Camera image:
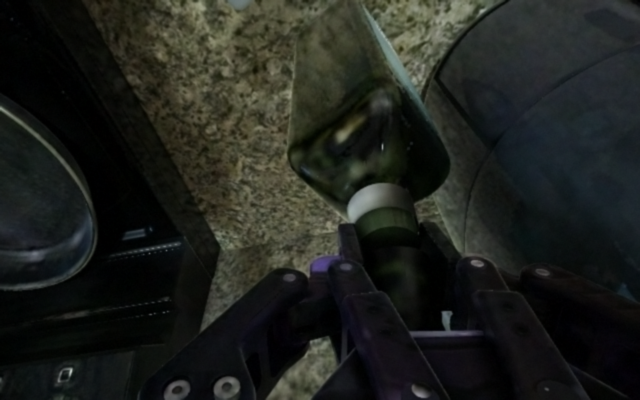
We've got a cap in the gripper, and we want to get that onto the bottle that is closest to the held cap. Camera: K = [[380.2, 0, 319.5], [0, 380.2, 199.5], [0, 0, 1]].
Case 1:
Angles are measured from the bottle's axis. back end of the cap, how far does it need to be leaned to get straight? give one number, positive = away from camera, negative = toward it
-12.2°
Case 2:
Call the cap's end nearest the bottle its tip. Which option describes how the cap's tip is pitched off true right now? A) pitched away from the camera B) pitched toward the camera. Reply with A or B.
B
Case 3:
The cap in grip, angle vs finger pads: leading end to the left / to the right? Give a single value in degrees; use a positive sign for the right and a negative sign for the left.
-0.1
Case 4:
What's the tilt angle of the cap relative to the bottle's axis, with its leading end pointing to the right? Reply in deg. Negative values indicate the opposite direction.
3.4
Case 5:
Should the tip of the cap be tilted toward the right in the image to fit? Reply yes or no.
no
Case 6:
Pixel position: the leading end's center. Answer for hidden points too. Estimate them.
(391, 265)
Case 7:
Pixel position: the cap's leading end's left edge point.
(355, 270)
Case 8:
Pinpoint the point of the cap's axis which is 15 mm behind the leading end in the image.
(397, 300)
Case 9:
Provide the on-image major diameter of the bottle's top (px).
65 px
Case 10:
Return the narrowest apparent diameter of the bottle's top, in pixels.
43 px
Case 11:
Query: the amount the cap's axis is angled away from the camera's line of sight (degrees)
62.7°
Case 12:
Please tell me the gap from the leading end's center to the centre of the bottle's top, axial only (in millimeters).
9.1 mm
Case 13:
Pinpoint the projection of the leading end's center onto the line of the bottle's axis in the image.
(392, 265)
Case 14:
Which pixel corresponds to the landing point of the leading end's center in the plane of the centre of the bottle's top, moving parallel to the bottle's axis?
(388, 249)
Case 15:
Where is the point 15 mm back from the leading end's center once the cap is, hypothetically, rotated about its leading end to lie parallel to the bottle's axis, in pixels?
(398, 296)
